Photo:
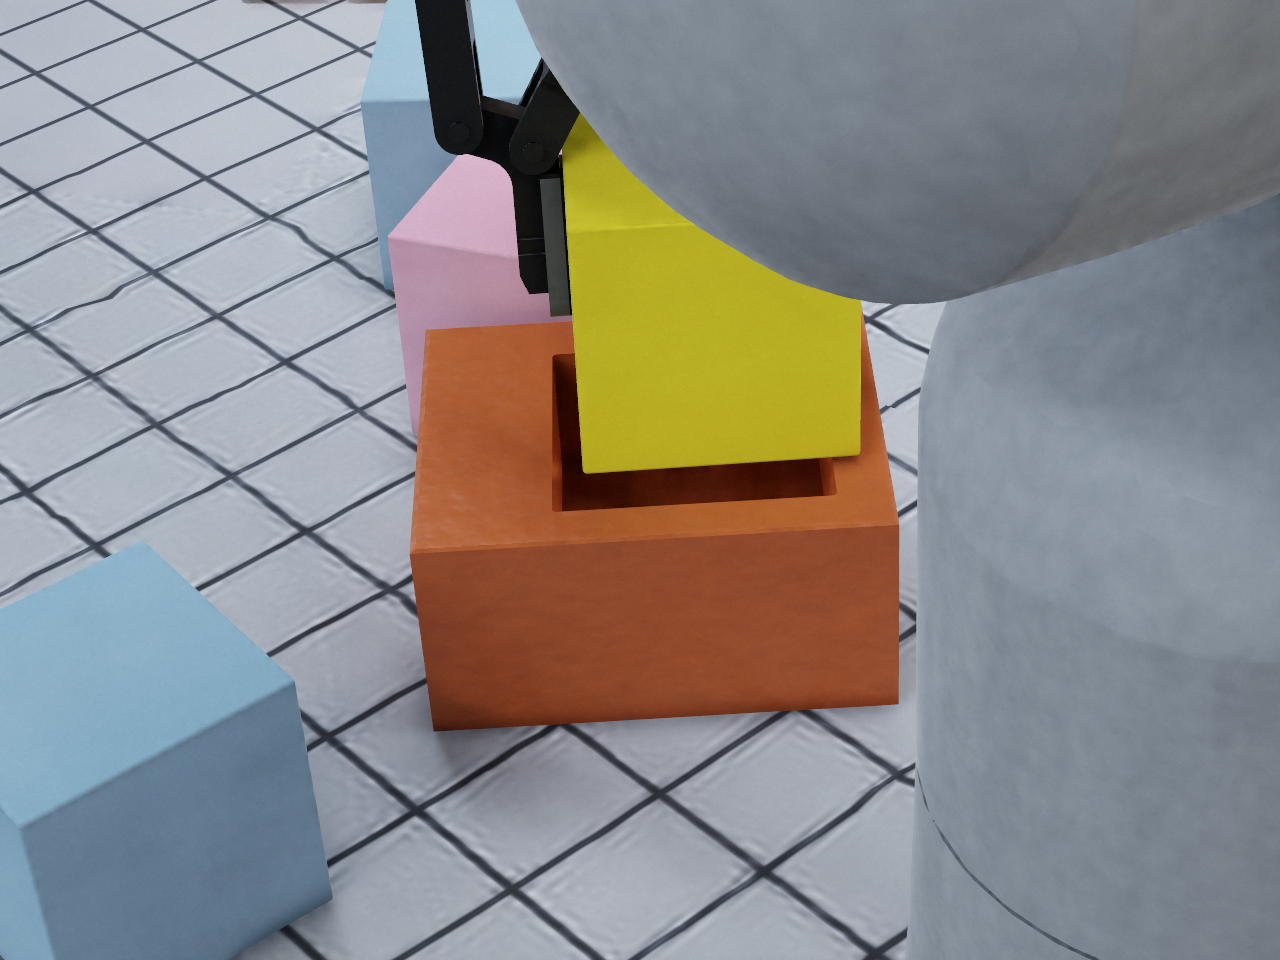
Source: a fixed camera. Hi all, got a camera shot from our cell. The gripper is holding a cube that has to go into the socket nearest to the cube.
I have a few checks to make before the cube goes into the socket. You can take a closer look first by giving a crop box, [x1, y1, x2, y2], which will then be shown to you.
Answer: [440, 160, 990, 710]
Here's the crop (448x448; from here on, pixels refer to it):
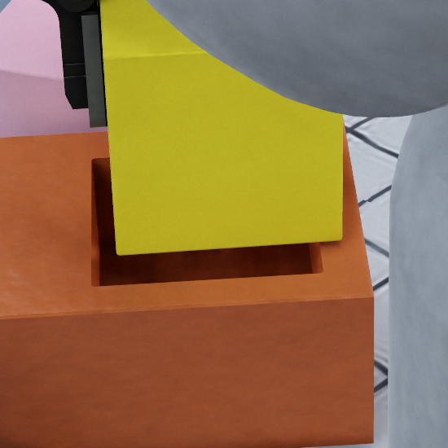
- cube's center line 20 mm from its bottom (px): (219, 135)
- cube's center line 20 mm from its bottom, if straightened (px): (219, 135)

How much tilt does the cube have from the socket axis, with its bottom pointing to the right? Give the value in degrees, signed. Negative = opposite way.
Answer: 0
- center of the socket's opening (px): (202, 213)
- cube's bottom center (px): (221, 187)
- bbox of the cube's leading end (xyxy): [110, 122, 342, 257]

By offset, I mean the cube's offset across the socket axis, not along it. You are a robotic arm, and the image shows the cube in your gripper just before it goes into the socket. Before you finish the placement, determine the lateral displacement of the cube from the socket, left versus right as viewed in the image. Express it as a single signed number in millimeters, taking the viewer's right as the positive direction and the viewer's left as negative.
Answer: +6.5 mm

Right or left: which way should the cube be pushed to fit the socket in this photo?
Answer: It should be pushed to the left.
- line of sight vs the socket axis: 55°
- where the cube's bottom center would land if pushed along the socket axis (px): (222, 189)

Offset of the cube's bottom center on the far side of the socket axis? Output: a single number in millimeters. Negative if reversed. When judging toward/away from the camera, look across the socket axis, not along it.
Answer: 12.8

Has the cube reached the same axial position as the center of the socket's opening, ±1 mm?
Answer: yes
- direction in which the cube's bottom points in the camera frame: [0.05, 0.81, 0.59]

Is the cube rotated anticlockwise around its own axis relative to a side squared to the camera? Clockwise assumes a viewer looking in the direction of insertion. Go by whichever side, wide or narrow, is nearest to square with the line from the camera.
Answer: yes
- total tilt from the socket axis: 1°
